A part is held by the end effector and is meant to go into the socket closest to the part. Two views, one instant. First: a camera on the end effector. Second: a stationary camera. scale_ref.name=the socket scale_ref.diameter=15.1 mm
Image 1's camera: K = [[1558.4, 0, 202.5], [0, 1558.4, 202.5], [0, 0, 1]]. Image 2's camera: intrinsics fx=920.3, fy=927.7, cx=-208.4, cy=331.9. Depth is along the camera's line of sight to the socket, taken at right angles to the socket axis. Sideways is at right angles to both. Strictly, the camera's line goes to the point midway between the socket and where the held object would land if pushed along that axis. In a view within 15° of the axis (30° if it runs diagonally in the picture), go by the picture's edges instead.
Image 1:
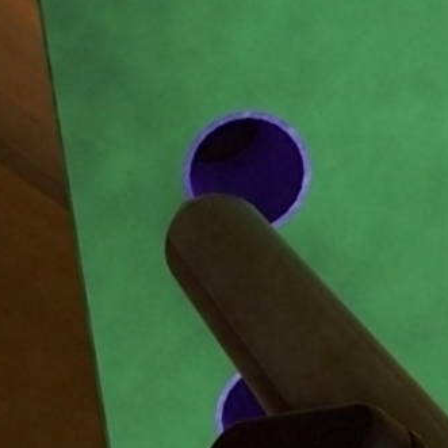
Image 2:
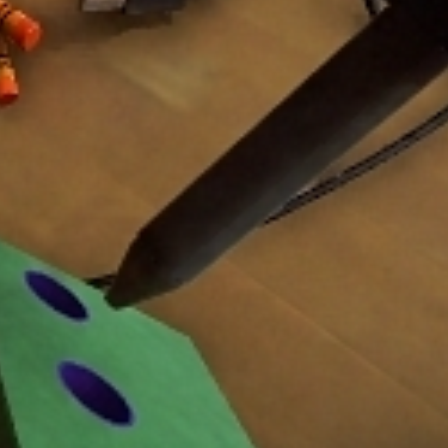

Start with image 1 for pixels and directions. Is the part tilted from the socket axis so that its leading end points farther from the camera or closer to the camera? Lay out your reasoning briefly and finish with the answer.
If it were straight, the part would be seen about 17° from end-on
It's seen about 24° from end-on
Its tail end leans 24 - 17 = 7° farther from the camera, so its leading end points closer to the camera
Answer: closer

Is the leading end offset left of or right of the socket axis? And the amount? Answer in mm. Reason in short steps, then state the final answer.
Leading end at (189, 210), socket at (247, 174)
Gap along the axis ≈ 15.9 mm
Pushed straight in, it lands at (175, 177)
Its miss has a component of 65.1 px left
Scale that way ≈ 7.65 px/mm
Offset = 65.1 / 7.65 = 8.5 mm
Answer: 8.5 mm left

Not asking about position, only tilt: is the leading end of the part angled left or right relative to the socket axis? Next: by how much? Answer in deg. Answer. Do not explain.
6 degrees left
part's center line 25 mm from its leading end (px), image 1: (248, 284)
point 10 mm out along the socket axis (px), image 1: (258, 194)
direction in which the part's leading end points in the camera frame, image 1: [-0.26, -0.31, 0.92]
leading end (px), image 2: (108, 305)
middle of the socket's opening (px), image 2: (96, 393)
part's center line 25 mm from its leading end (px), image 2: (225, 203)
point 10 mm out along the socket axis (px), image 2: (131, 354)
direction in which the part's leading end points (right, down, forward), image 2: [-0.57, 0.63, 0.52]
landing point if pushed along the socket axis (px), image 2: (53, 370)
